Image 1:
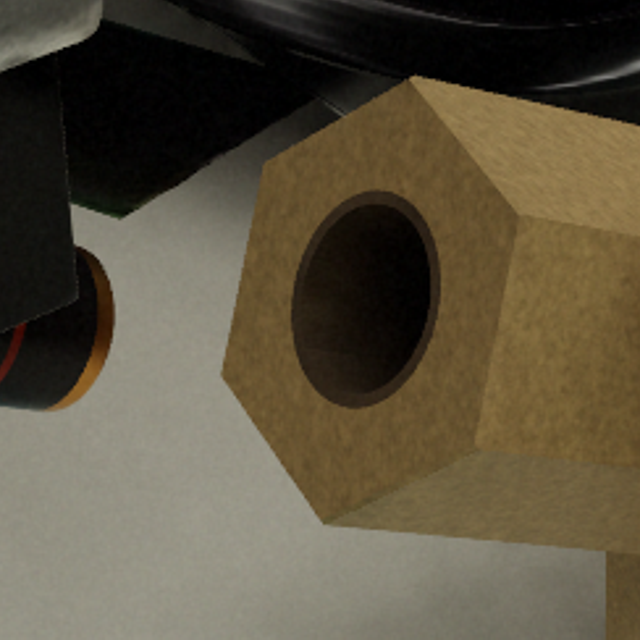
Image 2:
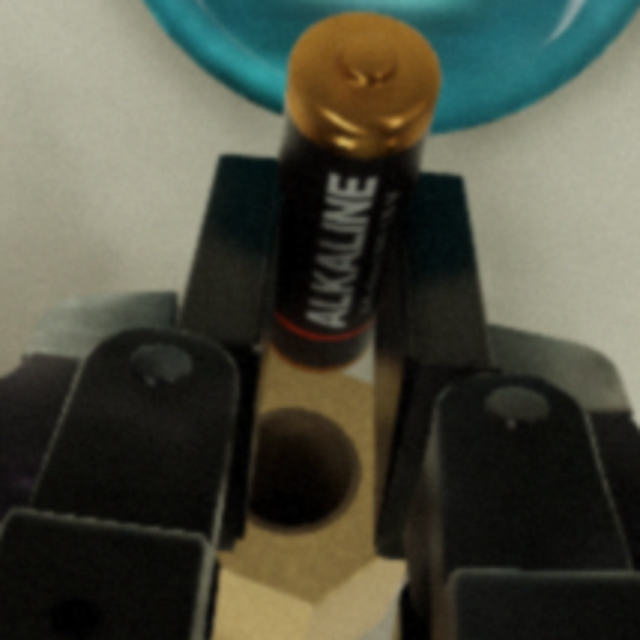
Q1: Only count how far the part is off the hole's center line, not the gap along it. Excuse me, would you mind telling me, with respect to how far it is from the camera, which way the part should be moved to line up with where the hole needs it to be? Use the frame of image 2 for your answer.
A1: Nearer the camera
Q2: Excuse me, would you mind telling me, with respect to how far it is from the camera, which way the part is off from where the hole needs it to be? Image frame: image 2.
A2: Too far from the camera
